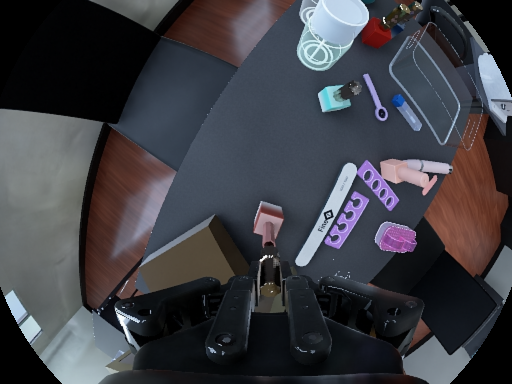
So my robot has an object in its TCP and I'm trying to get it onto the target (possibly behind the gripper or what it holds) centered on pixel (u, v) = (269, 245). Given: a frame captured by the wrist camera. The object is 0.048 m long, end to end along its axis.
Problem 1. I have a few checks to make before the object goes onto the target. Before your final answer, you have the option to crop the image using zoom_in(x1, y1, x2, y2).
zoom_in(210, 210, 310, 310)
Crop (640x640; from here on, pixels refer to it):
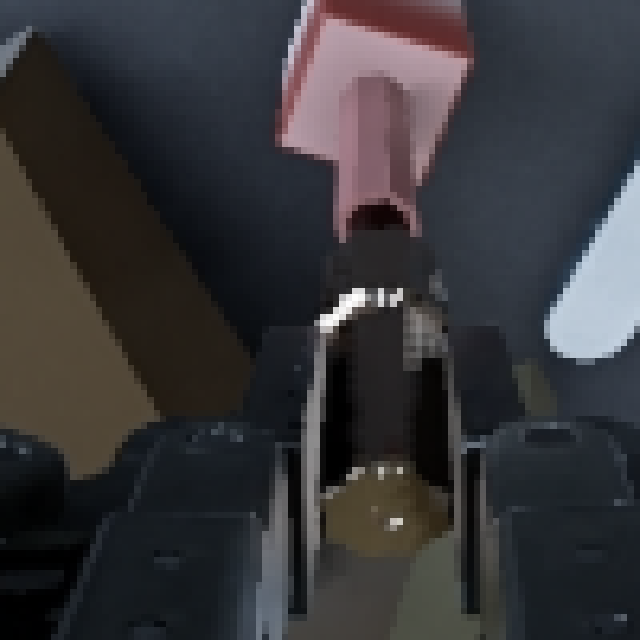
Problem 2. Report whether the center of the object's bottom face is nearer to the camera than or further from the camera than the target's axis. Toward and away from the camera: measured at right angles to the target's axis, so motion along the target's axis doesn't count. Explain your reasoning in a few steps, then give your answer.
Leading end at (382, 273), target at (377, 228)
Gap along the axis ≈ 16.8 mm
Pushed straight on, it lands at (380, 213)
Its miss has a component of 15.2 px nearer to the camera
Scale that way ≈ 5.42 px/mm
Offset = 15.2 / 5.42 = 2.8 mm
Answer: nearer
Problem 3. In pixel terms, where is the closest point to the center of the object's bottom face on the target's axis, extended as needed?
(379, 289)
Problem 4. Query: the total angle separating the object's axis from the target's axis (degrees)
1 deg
